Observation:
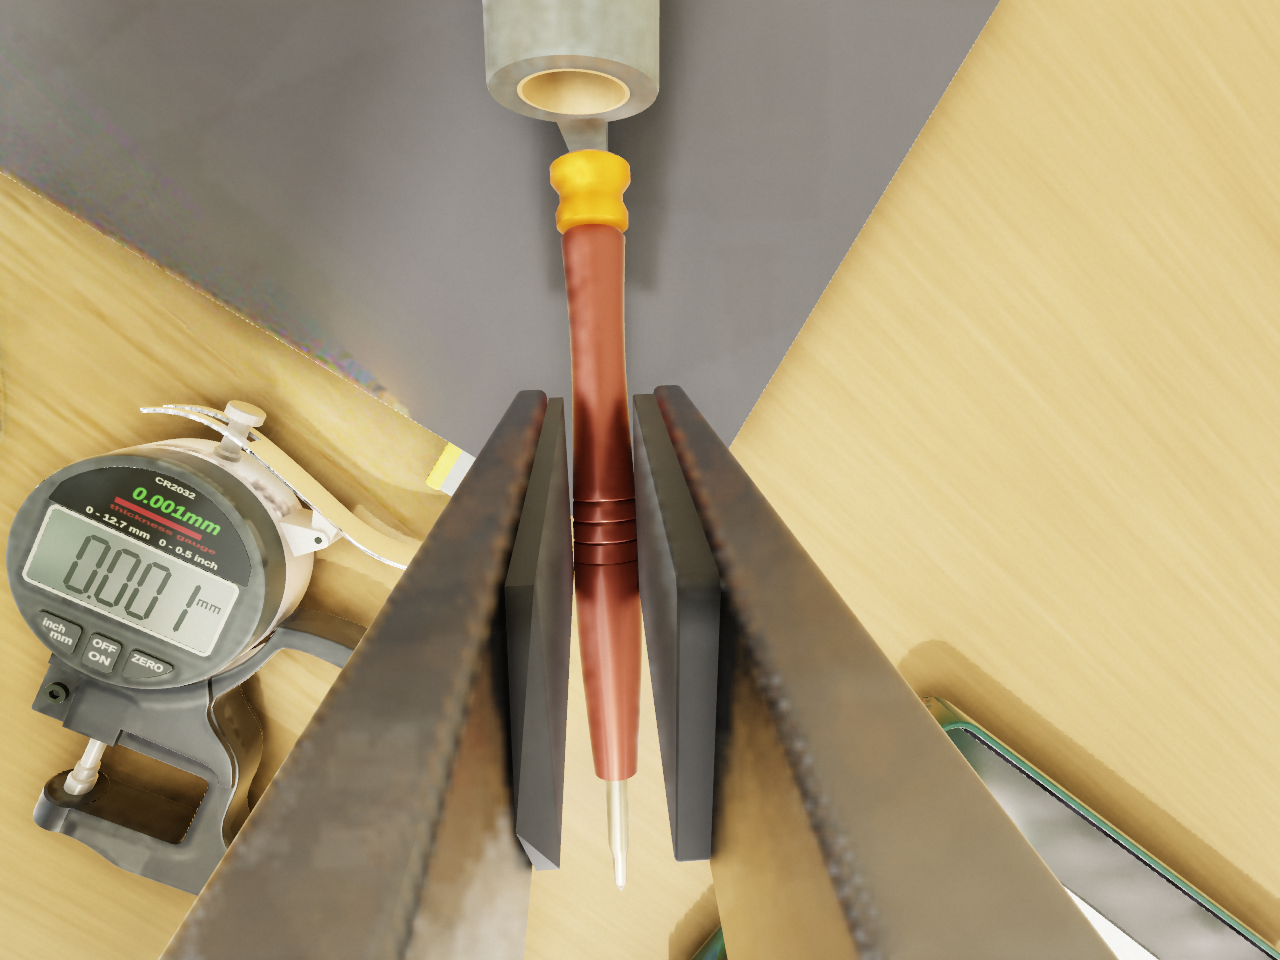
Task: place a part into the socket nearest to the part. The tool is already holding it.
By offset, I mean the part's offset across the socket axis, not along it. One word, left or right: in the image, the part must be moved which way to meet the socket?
left
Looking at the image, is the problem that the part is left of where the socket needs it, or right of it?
It's right of it.
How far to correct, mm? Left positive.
2.0 mm
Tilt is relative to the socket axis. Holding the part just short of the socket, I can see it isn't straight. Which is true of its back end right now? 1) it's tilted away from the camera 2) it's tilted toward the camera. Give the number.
2
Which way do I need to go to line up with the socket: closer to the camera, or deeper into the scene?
Closer to the camera.
